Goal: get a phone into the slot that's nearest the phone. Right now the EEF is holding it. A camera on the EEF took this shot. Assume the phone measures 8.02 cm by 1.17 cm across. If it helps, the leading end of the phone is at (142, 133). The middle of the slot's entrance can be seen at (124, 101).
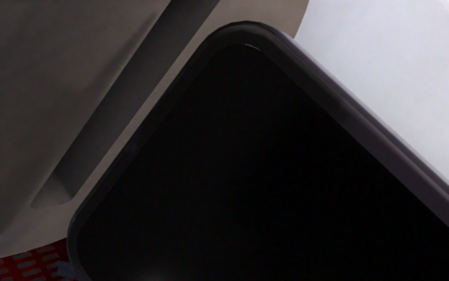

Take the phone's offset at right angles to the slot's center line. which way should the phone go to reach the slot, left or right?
right
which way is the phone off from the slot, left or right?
left
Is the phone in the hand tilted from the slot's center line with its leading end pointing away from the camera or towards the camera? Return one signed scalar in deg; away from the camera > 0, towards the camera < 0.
-5
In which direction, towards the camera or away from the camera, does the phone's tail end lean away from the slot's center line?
away
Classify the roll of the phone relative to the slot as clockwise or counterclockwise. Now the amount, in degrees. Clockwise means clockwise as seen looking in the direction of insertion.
clockwise, 1°
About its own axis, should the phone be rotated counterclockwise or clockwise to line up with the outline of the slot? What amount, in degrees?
counterclockwise, 1°
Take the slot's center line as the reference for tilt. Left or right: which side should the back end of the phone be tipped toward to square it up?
Left
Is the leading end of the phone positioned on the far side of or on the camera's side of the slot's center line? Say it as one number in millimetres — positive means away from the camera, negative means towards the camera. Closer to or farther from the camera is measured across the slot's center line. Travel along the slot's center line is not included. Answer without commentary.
-1.3
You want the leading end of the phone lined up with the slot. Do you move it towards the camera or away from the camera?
away
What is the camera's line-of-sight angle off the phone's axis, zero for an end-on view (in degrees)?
67°
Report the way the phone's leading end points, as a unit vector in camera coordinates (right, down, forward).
[-0.67, -0.70, 0.26]
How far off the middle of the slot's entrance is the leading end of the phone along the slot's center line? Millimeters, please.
11.2 mm
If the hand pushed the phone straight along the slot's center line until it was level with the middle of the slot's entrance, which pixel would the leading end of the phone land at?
(118, 102)
